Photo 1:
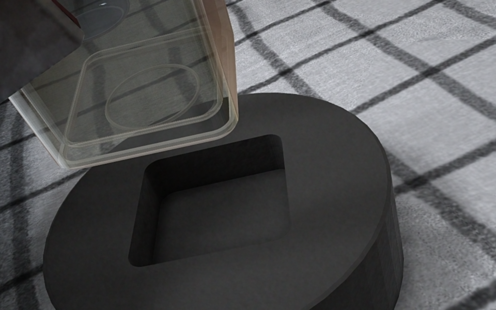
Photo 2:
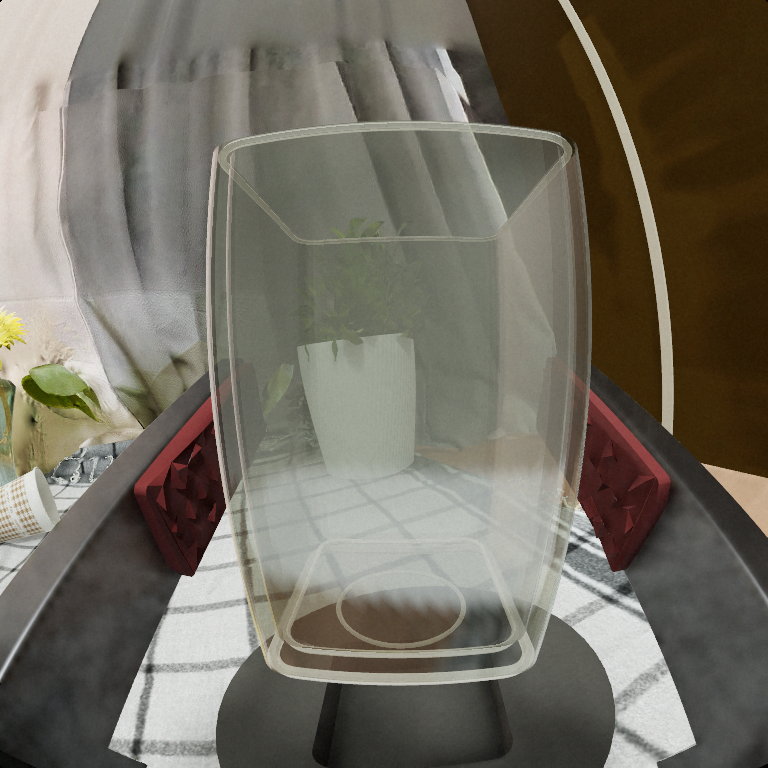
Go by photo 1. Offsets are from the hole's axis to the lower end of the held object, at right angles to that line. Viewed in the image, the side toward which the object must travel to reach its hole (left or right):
Right
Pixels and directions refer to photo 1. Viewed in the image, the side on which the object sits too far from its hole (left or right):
Left
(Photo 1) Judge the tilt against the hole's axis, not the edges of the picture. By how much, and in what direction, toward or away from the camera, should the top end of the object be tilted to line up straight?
6° away from the camera
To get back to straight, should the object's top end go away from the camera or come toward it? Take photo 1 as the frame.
Away
